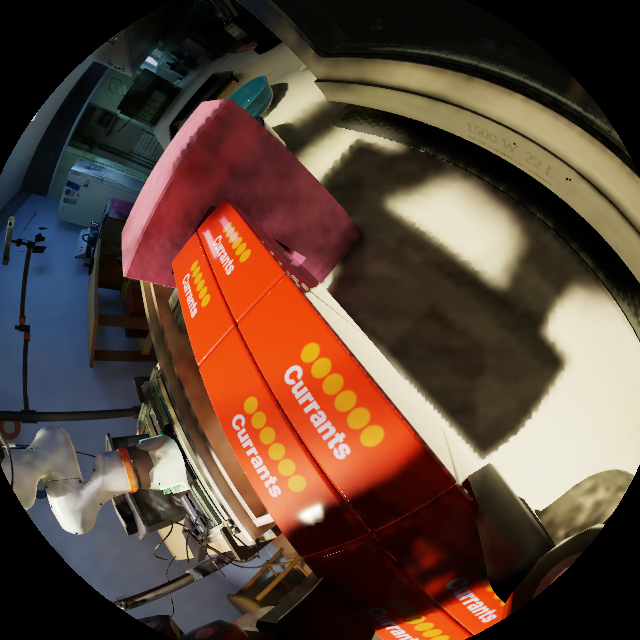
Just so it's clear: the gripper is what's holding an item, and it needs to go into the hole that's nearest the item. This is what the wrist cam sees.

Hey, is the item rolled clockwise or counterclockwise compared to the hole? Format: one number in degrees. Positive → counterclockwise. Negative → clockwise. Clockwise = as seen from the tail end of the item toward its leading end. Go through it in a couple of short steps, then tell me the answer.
Across its leading end, its midline runs from (230, 293) to (278, 243)
Matched to the hole, that would run from (234, 295) to (274, 240)
So it's rolled about 9° clockwise
=> -9
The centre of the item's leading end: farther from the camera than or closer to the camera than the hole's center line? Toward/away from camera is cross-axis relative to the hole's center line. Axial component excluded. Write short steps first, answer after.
Leading end at (253, 268), hole at (248, 262)
Gap along the axis ≈ 11.3 mm
Pushed straight in, it lands at (244, 257)
Its miss has a component of 7.1 px closer to the camera
Scale that way ≈ 1.34 px/mm
Offset = 7.1 / 1.34 = 5.3 mm
=> closer
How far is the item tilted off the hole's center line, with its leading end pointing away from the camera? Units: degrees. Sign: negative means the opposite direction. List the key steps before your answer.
Leading end at (253, 268)
50 mm back along its center line: (303, 342)
If it were straight, that would be at (312, 340)
The difference has a component of 3.7 px closer to the camera
At about 1.03 px/mm, that's 3.7 / 1.03 = 3.6 mm
Its tail end leans asin(3.6 / 50) = 4° that way, so its leading end points farther from the camera
=> 4
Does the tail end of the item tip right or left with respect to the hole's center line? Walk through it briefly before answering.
Leading end at (253, 268)
50 mm back along its center line: (303, 342)
If it were straight, that would be at (312, 340)
The difference has a component of 8.3 px left
At about 2.6 px/mm, that's 8.3 / 2.6 = 3.2 mm
Its tail end leans asin(3.2 / 50) = 4° that way, so its leading end points right
=> left
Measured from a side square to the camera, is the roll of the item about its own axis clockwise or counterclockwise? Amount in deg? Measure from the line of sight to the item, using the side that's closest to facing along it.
17° counterclockwise
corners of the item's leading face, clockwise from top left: (225, 196), (313, 275), (272, 315), (170, 262)
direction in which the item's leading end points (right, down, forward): [-0.54, -0.68, 0.49]
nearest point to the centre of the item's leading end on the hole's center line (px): (257, 274)
